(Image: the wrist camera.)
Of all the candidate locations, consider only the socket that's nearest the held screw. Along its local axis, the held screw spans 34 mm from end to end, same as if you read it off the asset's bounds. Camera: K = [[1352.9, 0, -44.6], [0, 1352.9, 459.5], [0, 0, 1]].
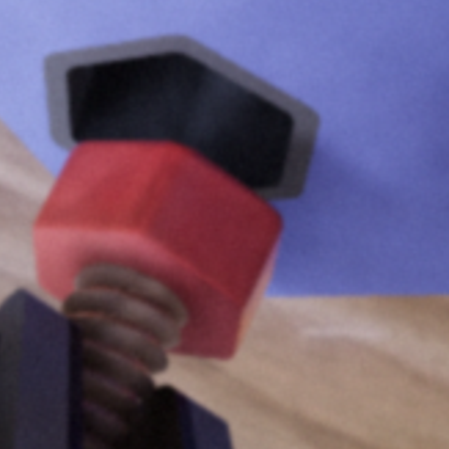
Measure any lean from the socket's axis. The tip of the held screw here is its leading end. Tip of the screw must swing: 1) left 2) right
1
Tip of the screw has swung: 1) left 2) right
2
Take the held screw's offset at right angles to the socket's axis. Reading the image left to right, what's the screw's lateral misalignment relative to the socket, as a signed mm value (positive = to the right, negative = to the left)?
+2.6 mm
